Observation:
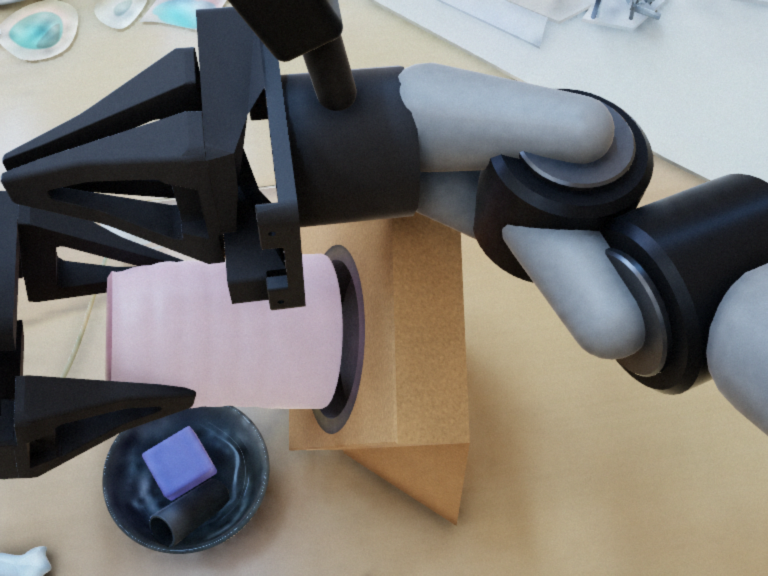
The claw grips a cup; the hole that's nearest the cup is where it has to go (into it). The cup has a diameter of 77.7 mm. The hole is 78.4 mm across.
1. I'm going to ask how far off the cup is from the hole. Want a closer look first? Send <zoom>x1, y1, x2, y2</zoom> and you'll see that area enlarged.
<zoom>60, 146, 490, 576</zoom>
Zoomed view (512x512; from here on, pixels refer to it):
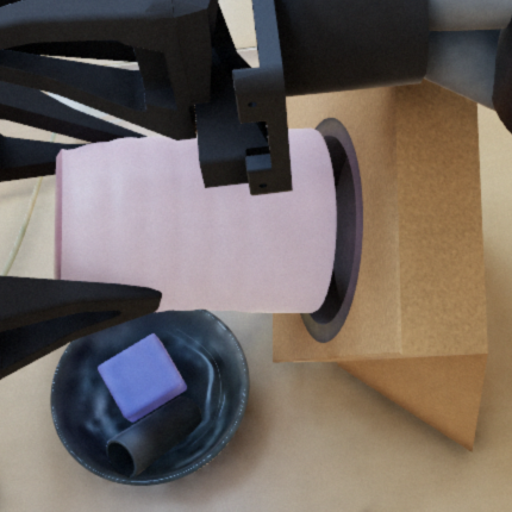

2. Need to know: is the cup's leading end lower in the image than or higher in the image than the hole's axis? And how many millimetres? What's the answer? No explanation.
3.7 mm higher

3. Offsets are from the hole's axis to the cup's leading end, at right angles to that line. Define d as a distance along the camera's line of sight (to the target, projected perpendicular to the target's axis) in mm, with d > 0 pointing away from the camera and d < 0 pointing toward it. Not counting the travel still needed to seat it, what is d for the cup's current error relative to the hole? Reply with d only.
8.8

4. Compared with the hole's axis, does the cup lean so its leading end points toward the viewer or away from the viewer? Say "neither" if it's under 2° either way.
toward

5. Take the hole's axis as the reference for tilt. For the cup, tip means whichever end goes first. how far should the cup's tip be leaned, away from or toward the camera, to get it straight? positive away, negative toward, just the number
+3°

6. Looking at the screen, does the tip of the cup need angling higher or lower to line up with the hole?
Lower

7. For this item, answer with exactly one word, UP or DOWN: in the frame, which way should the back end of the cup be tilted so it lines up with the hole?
UP

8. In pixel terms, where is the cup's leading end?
x=311, y=220

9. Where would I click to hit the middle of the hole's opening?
x=323, y=229

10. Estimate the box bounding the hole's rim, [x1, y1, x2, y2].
[295, 135, 356, 324]

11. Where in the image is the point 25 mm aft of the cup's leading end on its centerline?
x=253, y=220

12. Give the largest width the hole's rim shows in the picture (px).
189

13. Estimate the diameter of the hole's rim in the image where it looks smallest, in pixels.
60

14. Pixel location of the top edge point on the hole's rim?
x=326, y=135

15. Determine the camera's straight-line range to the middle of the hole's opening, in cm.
41.3 cm

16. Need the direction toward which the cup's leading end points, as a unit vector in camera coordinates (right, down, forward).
[0.94, 0.02, 0.33]

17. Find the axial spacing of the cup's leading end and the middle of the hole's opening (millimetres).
2.4

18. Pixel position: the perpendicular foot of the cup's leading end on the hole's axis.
x=317, y=229

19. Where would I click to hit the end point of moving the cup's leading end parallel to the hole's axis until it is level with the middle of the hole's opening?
x=317, y=220
